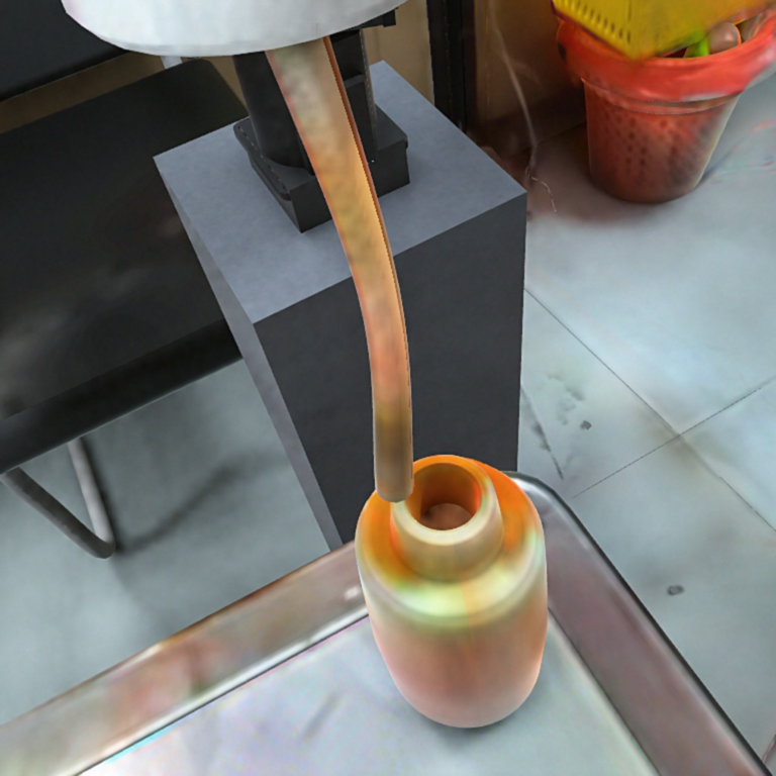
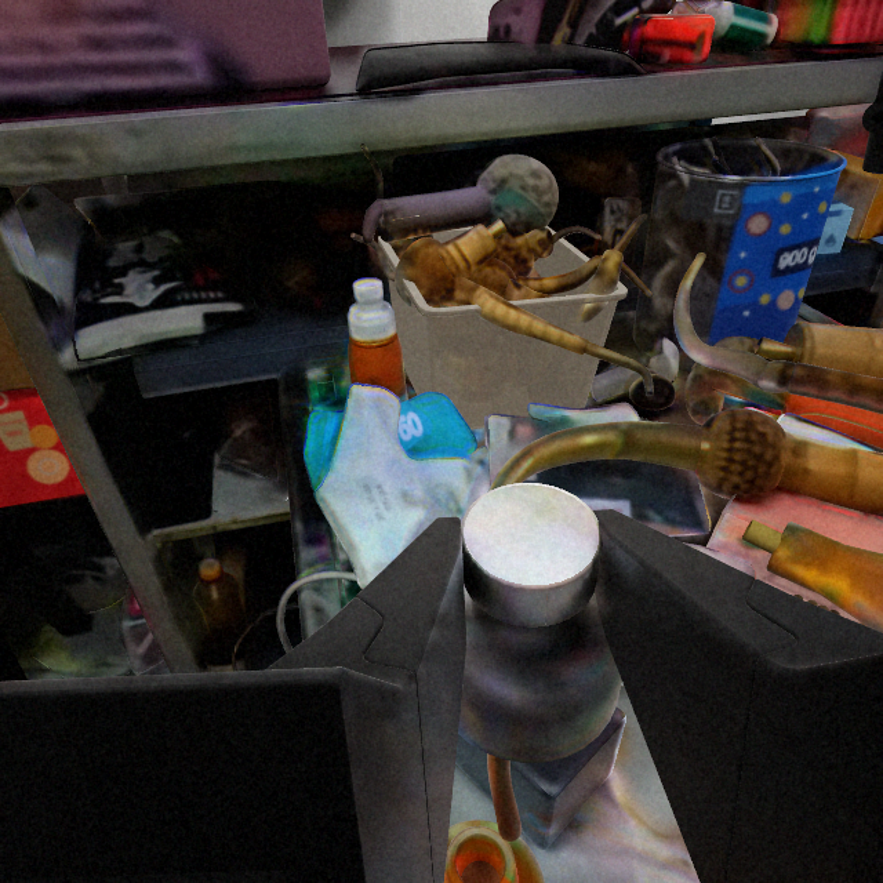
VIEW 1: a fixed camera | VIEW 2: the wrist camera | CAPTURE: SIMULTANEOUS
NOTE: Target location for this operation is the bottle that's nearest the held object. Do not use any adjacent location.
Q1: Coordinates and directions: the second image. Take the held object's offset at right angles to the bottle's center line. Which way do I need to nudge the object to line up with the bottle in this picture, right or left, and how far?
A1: Left, 8.4 mm
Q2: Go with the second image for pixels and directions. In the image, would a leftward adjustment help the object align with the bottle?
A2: Yes
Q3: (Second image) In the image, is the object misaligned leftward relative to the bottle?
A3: No
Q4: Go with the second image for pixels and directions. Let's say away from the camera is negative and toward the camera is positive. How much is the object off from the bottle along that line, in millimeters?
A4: -3.7 mm
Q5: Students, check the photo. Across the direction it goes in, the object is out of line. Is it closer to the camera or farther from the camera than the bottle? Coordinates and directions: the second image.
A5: Farther
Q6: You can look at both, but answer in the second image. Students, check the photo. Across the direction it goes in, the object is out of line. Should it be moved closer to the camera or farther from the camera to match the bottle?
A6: Closer
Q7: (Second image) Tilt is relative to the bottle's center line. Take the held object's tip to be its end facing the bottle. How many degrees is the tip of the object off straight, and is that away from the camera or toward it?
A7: 4.5°, away from the camera
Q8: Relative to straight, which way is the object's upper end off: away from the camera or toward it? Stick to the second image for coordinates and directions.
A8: Its upper end is off toward the camera.
